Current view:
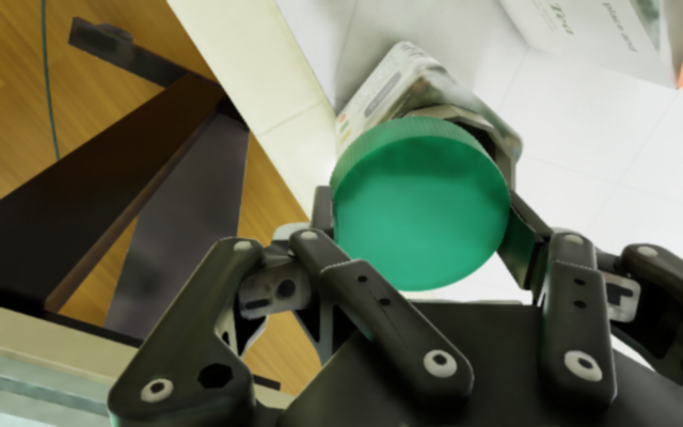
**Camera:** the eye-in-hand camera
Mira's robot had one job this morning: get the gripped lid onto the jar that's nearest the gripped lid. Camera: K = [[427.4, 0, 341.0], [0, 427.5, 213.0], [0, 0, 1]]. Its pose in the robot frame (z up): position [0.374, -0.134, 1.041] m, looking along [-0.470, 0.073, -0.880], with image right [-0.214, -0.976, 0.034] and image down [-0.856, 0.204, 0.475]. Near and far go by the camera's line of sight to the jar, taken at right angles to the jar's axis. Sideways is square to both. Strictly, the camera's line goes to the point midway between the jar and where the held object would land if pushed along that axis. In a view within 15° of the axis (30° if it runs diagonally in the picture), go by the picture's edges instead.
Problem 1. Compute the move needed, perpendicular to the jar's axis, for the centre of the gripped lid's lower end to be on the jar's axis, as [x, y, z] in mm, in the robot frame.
[-2.0, -15.1, 0.0]
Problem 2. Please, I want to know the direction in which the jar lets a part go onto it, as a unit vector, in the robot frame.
[0.00, 0.00, -1.00]
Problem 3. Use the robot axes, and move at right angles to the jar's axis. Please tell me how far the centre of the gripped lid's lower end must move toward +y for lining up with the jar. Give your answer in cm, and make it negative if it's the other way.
-1.51
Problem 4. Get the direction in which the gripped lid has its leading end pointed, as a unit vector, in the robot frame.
[0.02, -0.01, -1.00]
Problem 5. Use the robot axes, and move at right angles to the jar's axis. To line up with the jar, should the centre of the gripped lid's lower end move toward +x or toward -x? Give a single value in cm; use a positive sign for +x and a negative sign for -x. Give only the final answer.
-0.20
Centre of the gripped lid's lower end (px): [410, 196]
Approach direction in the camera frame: [-0.03, -0.47, 0.88]
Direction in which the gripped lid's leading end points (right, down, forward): [-0.03, -0.50, 0.87]
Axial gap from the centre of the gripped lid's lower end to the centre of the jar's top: 0.47 cm
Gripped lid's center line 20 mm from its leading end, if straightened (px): [419, 220]
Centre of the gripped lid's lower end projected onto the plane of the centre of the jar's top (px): [408, 191]
